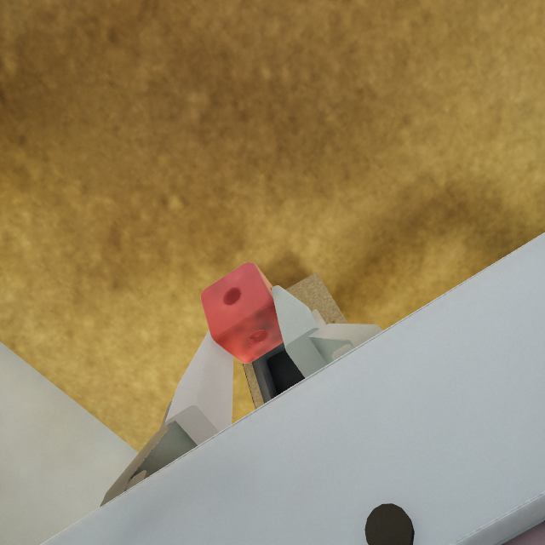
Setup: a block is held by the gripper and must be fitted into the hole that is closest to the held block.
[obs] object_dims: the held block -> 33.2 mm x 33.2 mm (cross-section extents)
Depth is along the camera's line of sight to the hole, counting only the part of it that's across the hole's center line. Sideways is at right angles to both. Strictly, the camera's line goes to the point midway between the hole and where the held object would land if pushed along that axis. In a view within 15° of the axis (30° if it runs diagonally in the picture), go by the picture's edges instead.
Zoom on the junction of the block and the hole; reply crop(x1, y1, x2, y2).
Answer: crop(190, 280, 380, 470)
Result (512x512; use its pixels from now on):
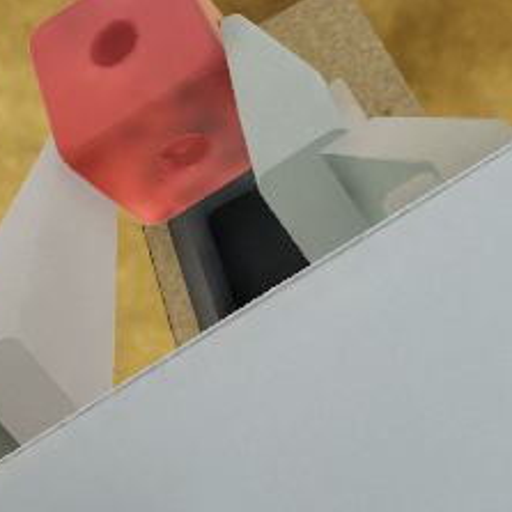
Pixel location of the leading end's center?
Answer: (196, 127)
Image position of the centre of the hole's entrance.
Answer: (274, 216)
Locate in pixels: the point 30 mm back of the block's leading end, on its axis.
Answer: (121, 51)
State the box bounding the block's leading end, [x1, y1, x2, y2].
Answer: [109, 32, 295, 235]
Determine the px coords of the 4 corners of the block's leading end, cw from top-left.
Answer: (109, 112), (234, 32), (295, 145), (152, 235)
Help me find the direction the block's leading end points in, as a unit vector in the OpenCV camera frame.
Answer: [0.42, 0.57, 0.70]
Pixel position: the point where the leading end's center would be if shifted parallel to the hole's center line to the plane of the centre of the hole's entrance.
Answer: (239, 175)
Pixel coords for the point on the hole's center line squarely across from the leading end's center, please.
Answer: (231, 169)
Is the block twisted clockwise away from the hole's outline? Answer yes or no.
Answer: No
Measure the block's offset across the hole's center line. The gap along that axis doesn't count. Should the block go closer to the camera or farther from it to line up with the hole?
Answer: Closer
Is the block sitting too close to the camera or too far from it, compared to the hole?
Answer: Too far
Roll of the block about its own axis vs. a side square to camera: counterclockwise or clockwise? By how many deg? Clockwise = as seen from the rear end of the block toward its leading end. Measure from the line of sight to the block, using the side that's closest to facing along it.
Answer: clockwise, 16°
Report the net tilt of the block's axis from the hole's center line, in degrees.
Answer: 1°
